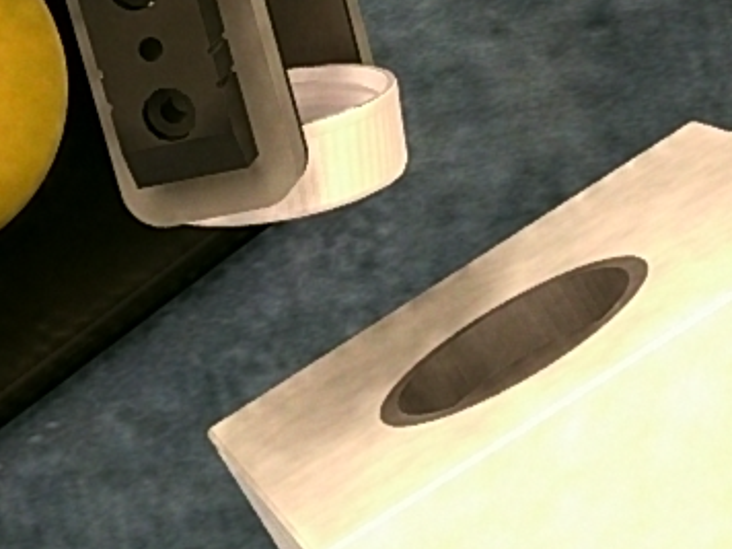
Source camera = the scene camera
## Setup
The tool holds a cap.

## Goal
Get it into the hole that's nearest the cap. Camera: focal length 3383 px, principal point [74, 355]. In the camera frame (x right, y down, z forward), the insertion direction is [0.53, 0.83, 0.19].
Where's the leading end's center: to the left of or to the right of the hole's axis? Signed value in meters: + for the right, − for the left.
-0.0146

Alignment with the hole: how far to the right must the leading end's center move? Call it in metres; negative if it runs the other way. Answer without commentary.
0.0146

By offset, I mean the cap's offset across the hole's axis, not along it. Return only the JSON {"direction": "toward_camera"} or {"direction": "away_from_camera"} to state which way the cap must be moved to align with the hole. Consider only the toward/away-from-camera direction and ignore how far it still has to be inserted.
{"direction": "toward_camera"}

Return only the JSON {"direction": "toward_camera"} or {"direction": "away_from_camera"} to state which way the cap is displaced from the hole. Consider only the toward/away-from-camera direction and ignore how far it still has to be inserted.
{"direction": "away_from_camera"}

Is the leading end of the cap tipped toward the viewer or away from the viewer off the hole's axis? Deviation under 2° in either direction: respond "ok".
Away

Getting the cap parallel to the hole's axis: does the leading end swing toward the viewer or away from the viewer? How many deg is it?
Toward, 5°

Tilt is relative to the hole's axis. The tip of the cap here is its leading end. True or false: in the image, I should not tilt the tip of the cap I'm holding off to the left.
True

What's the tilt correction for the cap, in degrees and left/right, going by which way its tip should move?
20° right
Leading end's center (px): [282, 188]
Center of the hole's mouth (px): [512, 340]
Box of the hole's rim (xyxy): [397, 267, 629, 414]
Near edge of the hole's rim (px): [532, 369]
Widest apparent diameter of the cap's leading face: 255 px
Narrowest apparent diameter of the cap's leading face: 65 px
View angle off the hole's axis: 75°
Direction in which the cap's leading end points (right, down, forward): [0.19, 0.94, 0.29]
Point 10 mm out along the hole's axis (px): [471, 273]
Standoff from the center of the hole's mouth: 0.0302 m
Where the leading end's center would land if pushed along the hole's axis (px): [404, 388]
